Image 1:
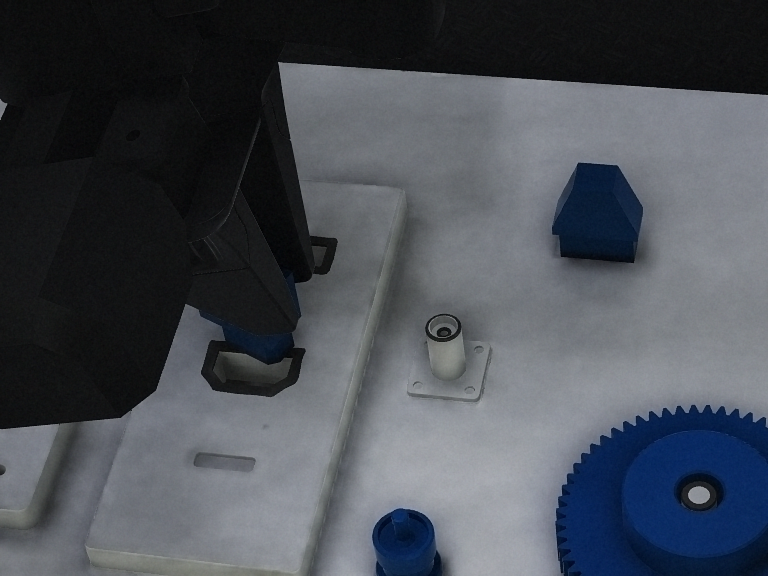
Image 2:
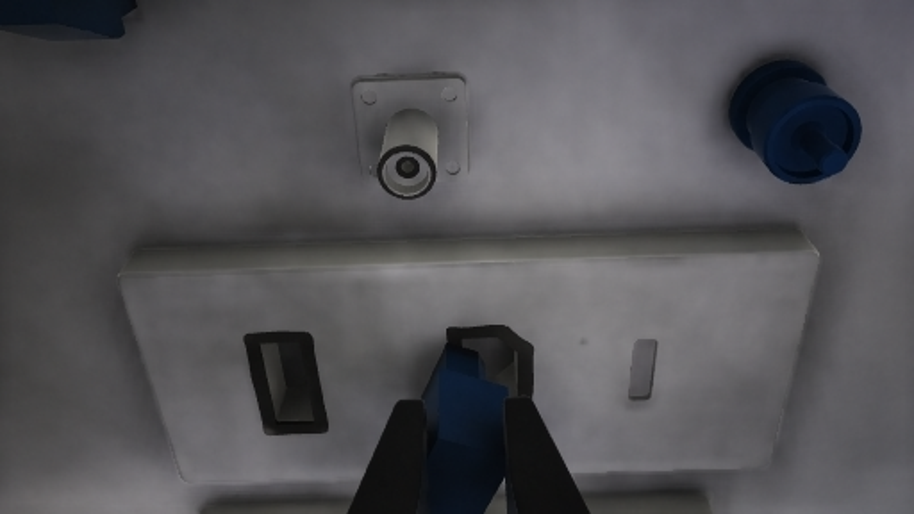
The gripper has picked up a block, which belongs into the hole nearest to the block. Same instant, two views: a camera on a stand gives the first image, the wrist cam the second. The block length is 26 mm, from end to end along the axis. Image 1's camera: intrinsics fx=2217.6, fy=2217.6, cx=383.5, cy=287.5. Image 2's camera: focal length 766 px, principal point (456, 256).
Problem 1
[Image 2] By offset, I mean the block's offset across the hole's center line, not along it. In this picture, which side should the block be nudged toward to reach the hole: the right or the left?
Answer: It should be nudged toward the right.

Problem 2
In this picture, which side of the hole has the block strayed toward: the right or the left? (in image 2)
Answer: It has strayed toward the left.
